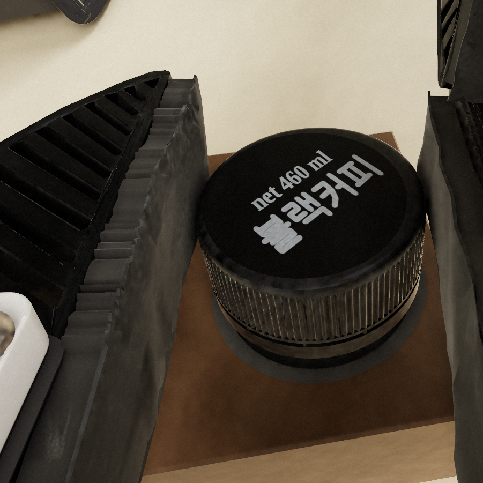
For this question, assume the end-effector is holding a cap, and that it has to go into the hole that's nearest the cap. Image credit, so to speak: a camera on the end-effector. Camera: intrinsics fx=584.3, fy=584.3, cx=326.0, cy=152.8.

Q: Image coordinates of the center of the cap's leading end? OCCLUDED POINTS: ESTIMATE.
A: [317, 266]
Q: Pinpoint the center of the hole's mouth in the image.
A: [319, 283]
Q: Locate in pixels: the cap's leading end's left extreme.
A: [214, 275]
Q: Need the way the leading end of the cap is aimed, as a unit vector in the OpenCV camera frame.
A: [0.04, 0.76, 0.65]
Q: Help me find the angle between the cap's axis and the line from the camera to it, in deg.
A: 39°
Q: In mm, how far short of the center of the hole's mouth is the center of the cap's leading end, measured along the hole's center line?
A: 15.3 mm
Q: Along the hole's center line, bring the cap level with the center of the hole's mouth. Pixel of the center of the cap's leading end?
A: [321, 312]
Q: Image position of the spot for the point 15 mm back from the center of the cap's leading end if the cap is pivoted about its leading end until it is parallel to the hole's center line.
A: [312, 211]
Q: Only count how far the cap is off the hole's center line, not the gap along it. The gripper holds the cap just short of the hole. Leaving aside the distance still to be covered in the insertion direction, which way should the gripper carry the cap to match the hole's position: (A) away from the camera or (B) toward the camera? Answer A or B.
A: A
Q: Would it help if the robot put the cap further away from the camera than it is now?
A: Yes
